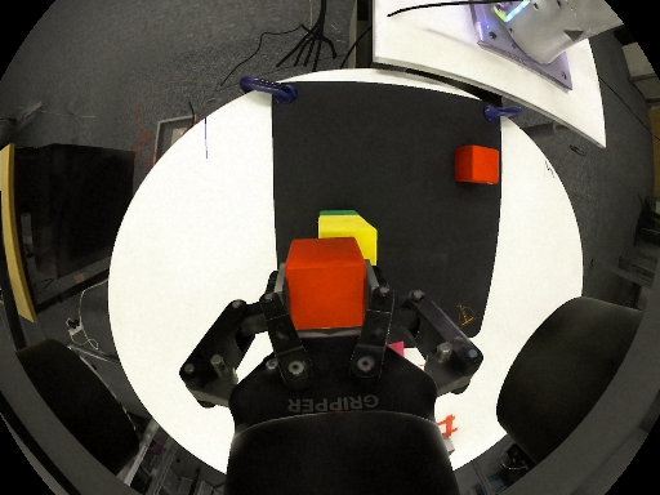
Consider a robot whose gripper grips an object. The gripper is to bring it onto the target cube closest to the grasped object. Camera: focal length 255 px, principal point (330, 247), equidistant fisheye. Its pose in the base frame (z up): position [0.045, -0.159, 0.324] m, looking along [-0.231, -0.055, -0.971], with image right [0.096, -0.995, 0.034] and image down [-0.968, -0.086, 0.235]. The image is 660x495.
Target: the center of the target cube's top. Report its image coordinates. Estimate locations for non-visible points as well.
(348, 258)
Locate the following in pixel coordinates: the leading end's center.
(324, 266)
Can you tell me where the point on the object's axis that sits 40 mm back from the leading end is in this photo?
(326, 291)
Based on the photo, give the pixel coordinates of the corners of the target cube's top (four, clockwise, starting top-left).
(319, 231), (376, 229), (375, 283), (321, 285)
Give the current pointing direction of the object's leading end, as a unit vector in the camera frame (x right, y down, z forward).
[-0.04, -0.36, 0.93]
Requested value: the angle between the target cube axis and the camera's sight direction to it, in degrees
17 degrees
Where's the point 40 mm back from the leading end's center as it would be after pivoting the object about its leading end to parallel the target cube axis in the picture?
(325, 284)
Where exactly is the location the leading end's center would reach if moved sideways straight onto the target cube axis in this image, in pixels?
(350, 261)
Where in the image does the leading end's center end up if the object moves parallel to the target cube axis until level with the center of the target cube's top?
(324, 262)
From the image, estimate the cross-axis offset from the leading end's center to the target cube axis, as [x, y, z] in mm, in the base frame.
[5.3, -20.0, 0.0]
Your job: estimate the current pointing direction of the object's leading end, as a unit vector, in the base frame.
[0.13, 0.02, -0.99]
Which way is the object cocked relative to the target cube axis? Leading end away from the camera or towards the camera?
towards
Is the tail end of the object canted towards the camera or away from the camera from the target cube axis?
away
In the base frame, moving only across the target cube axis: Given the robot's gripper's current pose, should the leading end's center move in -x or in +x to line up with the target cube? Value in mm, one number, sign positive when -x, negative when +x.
-5.3
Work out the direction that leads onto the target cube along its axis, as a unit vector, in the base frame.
[0.00, 0.00, -1.00]
